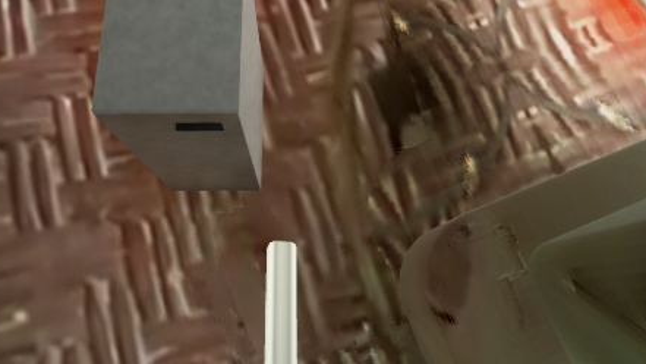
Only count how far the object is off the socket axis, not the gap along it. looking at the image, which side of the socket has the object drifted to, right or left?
right

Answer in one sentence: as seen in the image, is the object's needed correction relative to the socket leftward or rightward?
Its needed correction is leftward.

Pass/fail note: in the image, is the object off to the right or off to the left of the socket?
Off to the right

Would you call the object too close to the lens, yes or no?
Yes

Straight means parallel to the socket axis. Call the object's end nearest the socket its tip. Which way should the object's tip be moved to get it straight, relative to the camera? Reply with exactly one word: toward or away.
toward

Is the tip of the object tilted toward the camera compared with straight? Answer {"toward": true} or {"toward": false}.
{"toward": false}

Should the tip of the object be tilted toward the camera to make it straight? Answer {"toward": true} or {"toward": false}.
{"toward": true}
